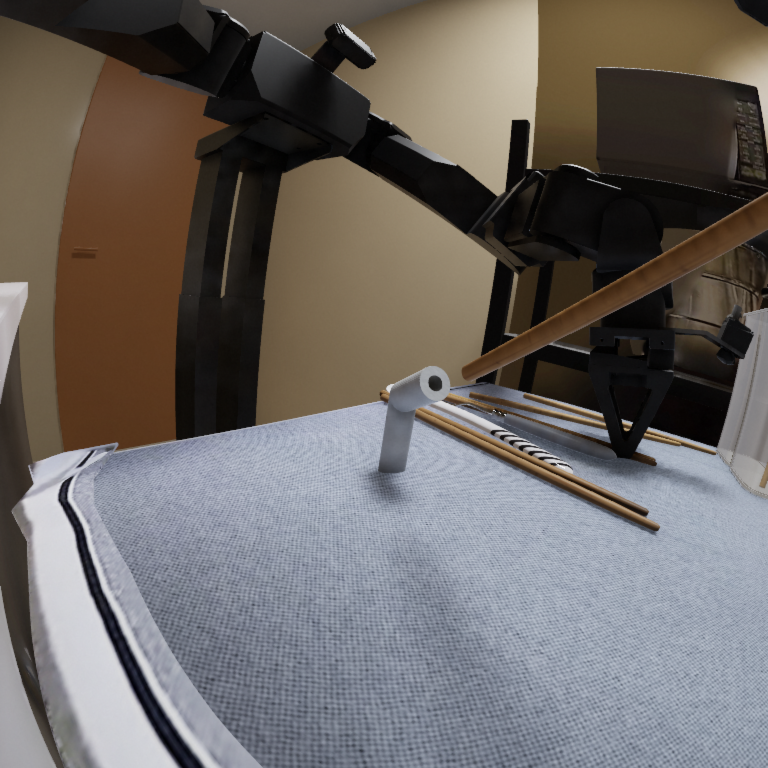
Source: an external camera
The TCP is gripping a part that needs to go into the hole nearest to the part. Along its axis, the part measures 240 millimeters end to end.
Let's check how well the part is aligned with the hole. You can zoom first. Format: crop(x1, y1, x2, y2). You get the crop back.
crop(400, 320, 530, 450)
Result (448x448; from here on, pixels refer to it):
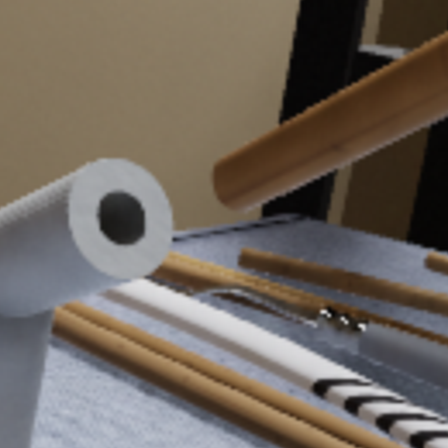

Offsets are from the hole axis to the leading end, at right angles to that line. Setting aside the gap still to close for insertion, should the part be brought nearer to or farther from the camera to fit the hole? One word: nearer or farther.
farther

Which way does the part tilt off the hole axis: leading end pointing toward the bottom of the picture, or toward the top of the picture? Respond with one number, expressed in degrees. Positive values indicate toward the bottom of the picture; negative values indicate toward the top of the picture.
3
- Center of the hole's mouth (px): [122, 218]
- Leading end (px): [232, 185]
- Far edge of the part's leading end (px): [253, 177]
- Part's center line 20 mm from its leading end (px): [353, 123]
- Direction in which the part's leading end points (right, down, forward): [-0.41, 0.28, 0.87]
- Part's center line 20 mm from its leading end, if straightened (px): [354, 135]
